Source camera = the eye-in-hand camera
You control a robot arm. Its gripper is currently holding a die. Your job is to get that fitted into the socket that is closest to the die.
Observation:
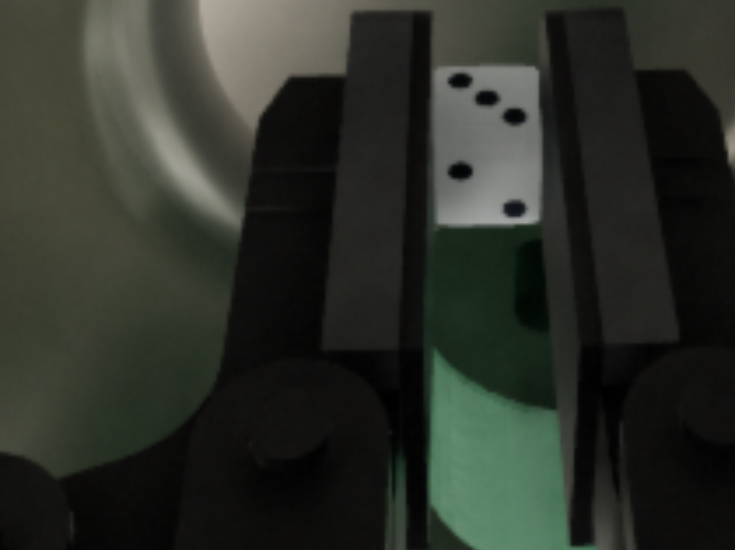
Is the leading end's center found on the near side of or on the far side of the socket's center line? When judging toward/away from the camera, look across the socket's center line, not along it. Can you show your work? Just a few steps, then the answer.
Leading end at (486, 189), socket at (578, 283)
Gap along the axis ≈ 14.1 mm
Pushed straight in, it lands at (486, 303)
Its miss has a component of 21.2 px to the near side
Scale that way ≈ 7.49 px/mm
Offset = 21.2 / 7.49 = 2.8 mm
Answer: Near side

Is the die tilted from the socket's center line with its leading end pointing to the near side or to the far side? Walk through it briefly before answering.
If it were straight, the die would be seen about 49° from end-on
It's seen about 44° from end-on
Its rear end leans 49 - 44 = 5° to the near side, so its leading end points to the far side
Answer: Far side

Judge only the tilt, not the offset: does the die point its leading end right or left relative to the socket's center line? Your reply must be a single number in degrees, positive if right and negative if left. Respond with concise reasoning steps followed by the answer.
Leading end at (486, 189)
10 mm back along its center line: (487, 108)
If it were straight, that would be at (486, 103)
The difference has a component of 0.9 px right
At about 11.28 px/mm, that's 0.9 / 11.28 = 0.1 mm
Its rear end leans asin(0.1 / 10) = 1° that way, so its leading end points left
Answer: -1

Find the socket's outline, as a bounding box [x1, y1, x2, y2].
[512, 237, 647, 332]

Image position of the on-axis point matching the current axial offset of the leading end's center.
(582, 170)
